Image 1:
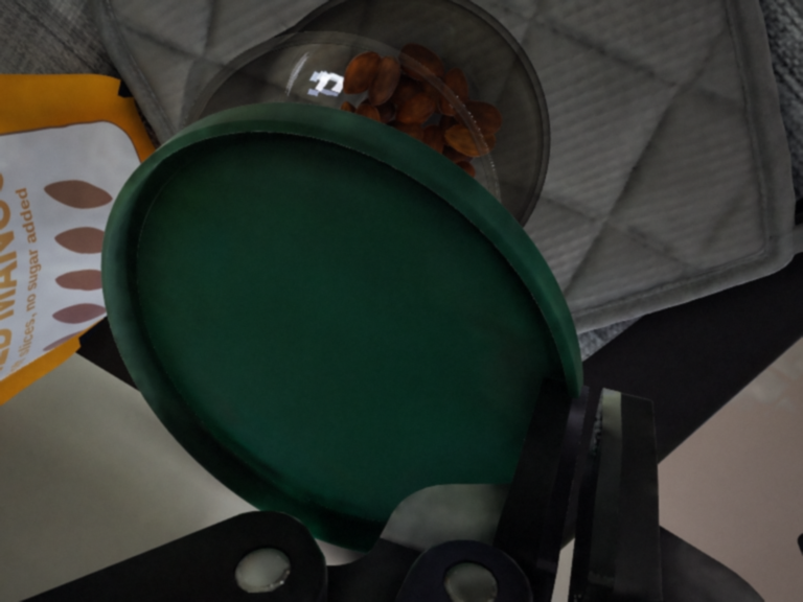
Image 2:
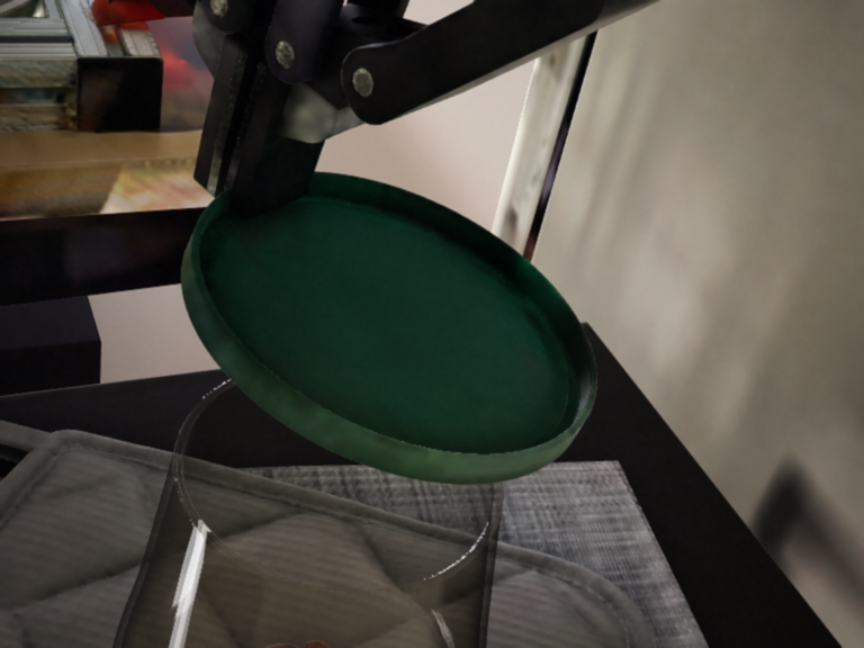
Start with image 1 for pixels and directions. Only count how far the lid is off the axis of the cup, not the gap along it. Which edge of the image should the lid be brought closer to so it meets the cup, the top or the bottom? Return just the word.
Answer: top

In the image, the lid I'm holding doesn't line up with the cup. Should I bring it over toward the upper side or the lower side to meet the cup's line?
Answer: upper

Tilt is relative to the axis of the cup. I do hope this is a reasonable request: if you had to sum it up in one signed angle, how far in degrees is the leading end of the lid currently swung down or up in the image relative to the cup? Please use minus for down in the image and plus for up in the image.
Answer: +8°

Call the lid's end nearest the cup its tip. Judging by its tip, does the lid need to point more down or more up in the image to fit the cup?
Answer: down

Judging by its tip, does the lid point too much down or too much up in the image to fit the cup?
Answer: up

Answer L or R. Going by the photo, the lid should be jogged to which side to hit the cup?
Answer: L

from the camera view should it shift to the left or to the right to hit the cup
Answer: to the left

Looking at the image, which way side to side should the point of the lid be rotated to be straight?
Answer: Left
